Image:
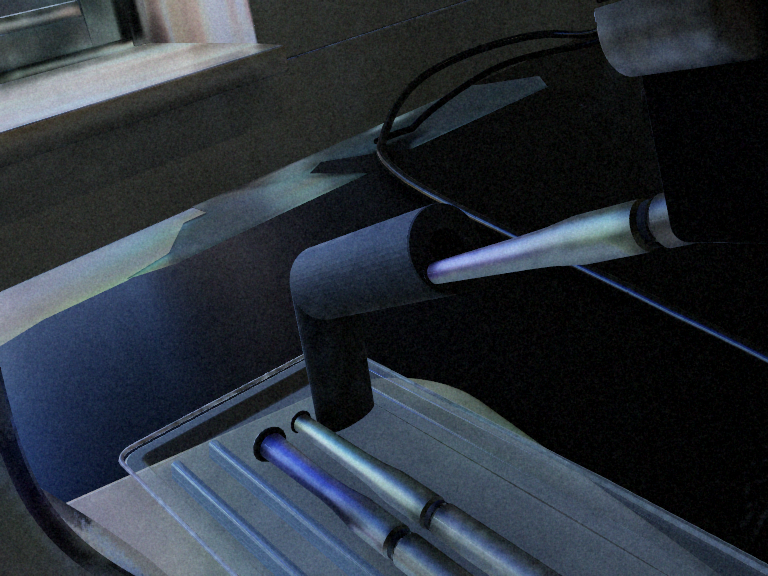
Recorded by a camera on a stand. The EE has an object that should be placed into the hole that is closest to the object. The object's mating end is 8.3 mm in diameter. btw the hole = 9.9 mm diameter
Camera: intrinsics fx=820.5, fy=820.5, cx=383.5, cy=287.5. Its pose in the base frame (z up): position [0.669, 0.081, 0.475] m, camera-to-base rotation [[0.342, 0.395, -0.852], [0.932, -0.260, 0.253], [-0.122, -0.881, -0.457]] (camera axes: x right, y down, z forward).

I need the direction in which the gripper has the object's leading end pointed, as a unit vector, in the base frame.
[-0.84, -0.36, -0.41]

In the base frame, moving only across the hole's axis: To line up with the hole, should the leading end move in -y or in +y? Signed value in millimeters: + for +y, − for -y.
5.8

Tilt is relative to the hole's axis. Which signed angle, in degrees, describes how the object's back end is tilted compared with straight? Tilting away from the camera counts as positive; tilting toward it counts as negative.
+2°

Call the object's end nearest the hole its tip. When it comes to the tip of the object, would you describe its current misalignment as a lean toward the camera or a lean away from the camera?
Toward

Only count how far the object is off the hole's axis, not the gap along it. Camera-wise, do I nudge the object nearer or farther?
farther

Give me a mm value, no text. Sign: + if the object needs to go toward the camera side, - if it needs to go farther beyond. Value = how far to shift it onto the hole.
-6.0

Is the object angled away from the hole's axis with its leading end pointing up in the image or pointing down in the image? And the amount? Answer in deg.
up, 1°

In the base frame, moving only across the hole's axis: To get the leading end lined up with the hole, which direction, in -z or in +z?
+z

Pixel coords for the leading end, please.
[433, 273]

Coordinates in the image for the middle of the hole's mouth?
[446, 248]

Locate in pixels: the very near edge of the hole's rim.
[430, 252]

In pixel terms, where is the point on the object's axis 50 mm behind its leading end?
[605, 234]

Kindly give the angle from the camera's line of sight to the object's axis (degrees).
40°

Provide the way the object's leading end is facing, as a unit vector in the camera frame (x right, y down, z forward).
[-0.58, 0.13, 0.81]

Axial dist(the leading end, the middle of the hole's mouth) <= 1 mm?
yes

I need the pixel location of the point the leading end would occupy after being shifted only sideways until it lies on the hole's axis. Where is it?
[447, 248]

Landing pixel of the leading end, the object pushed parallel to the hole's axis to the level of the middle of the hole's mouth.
[432, 273]
